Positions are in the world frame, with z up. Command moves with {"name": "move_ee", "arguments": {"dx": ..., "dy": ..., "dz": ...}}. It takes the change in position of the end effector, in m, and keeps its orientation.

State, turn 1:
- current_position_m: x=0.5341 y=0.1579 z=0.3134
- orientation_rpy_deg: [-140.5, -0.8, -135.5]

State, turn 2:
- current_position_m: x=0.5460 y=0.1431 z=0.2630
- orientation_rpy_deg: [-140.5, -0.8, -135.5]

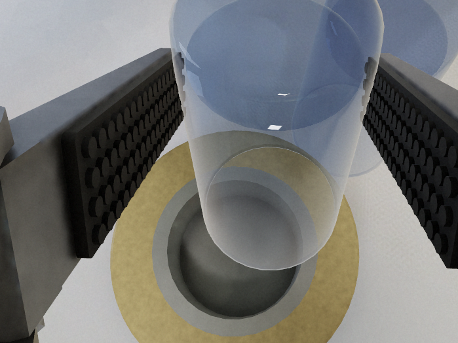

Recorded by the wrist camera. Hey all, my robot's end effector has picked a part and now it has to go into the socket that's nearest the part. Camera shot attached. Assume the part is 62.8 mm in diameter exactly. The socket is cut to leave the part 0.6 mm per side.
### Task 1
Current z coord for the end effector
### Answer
0.2630 m

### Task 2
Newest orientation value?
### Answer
[-140.5, -0.8, -135.5]
